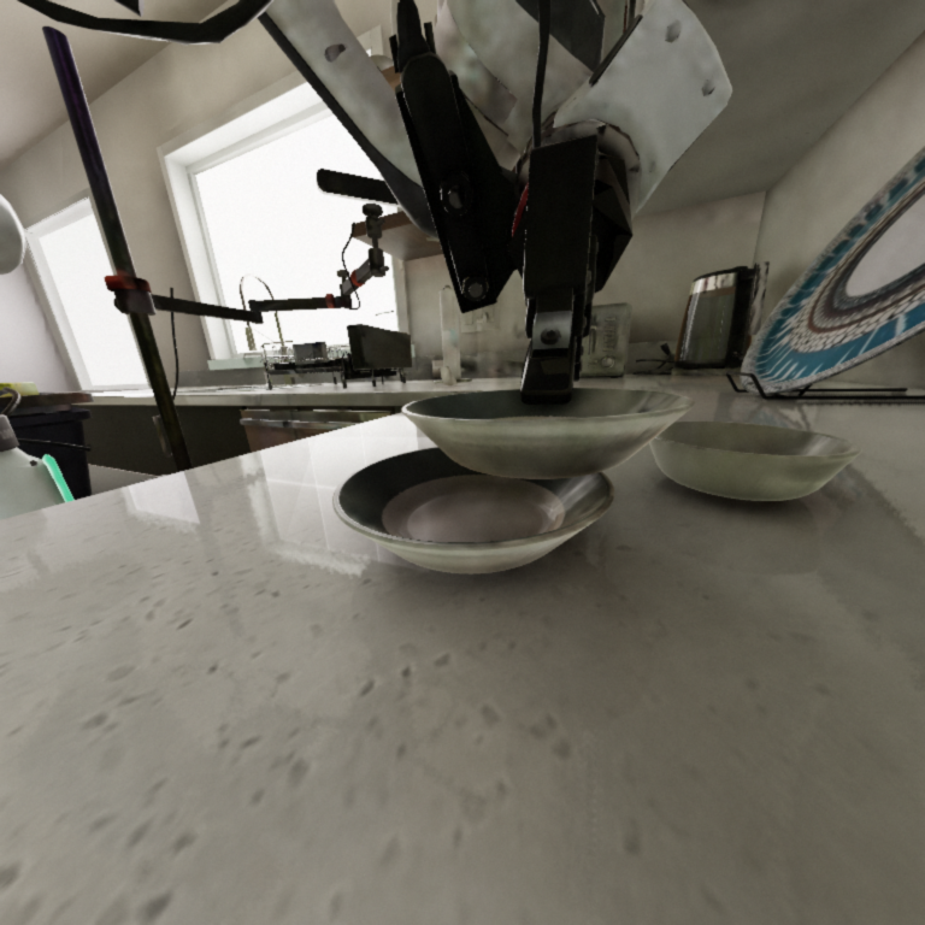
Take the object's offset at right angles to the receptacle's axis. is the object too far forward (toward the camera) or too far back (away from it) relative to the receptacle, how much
too far back, 8 mm
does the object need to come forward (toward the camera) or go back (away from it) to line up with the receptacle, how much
forward, 8 mm
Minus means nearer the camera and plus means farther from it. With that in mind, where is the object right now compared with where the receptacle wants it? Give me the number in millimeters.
+8 mm
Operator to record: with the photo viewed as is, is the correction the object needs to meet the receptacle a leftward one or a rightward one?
Leftward
